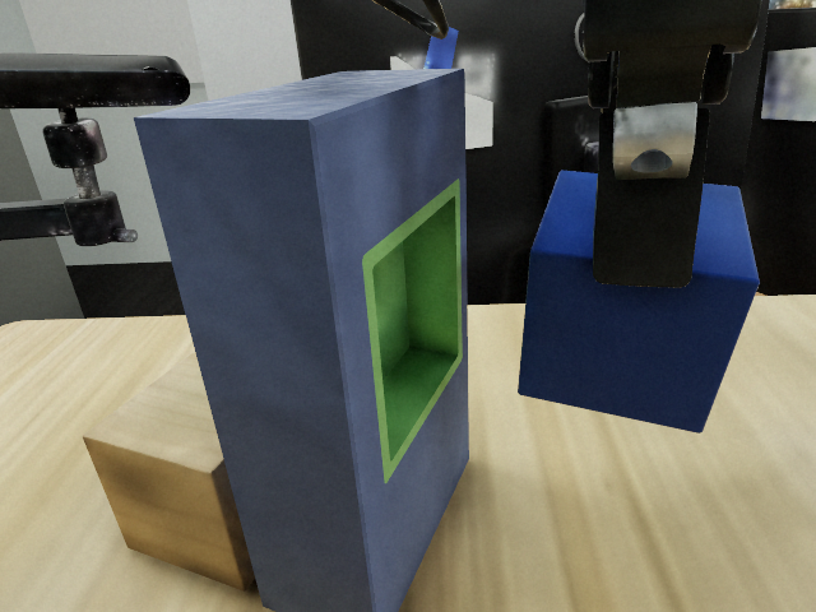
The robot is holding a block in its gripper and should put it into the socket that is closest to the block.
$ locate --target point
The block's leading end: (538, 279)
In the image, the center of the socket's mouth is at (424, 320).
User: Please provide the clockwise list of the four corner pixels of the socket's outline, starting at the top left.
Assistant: (372, 267), (455, 195), (458, 355), (390, 463)
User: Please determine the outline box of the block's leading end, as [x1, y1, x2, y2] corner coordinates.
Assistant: [516, 168, 559, 396]
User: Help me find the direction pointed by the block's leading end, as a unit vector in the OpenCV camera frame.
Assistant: [-0.94, -0.17, 0.30]
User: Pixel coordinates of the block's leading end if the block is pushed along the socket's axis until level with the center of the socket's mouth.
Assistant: (459, 270)
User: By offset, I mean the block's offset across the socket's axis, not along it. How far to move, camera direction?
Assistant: 26 mm toward the camera.
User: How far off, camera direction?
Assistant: 26 mm too far from the camera.
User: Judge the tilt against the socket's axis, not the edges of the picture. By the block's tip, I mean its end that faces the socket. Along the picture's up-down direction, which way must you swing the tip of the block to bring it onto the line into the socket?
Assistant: Downward
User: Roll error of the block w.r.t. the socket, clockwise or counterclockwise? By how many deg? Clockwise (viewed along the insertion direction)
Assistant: Counterclockwise, 8.6°
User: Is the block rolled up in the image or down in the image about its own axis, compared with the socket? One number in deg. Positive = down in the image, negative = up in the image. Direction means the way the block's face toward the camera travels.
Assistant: 8.6
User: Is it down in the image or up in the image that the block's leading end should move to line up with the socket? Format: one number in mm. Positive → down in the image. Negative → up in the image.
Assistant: 16
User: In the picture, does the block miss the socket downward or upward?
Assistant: It misses upward in the picture.
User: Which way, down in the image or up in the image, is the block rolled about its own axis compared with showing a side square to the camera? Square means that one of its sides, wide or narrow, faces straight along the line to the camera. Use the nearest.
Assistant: Down
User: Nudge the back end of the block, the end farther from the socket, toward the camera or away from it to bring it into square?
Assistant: Toward the camera
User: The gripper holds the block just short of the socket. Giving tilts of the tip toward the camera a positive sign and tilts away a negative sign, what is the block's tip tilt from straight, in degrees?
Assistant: +4.2°
